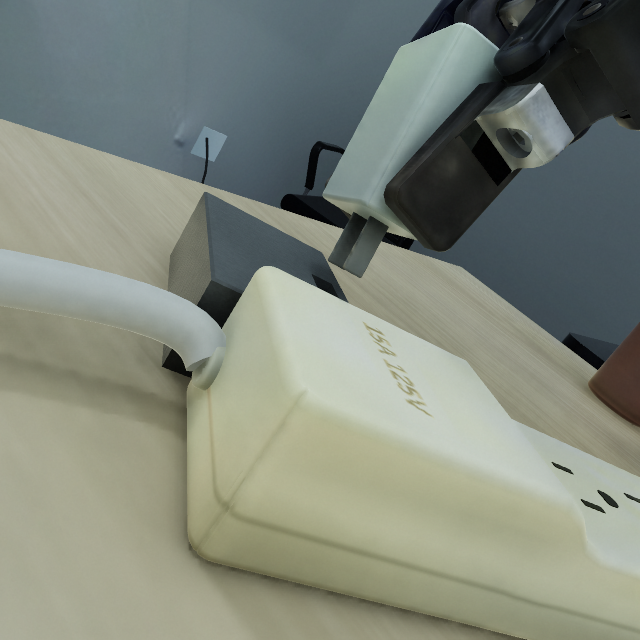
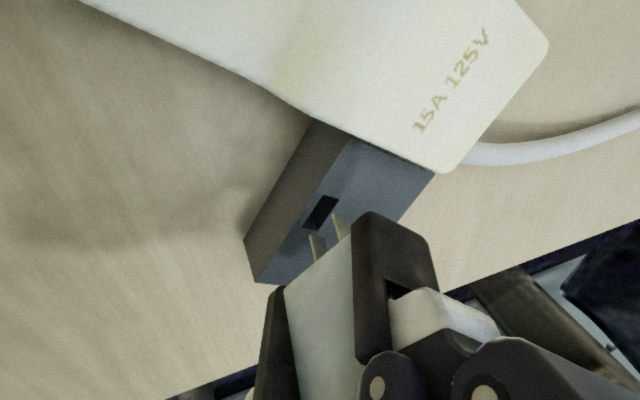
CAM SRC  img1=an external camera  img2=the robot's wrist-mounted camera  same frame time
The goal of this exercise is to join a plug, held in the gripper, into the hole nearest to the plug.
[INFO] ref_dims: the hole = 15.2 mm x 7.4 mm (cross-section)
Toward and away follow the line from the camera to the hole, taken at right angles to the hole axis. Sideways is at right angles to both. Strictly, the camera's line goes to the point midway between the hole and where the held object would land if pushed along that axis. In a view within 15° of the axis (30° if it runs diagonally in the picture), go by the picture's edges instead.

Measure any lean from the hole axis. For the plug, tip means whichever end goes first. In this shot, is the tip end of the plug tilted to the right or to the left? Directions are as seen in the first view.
It's tilted to the right.
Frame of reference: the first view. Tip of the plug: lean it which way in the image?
Left
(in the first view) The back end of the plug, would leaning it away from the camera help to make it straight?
No
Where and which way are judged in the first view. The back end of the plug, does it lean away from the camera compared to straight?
Yes
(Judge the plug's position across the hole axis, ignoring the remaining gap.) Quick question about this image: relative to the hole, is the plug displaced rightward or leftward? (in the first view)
It's displaced rightward.
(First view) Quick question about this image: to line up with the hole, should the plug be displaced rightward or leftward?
It should be displaced leftward.
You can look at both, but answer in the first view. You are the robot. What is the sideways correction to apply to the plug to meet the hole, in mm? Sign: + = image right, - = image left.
-0.9 mm
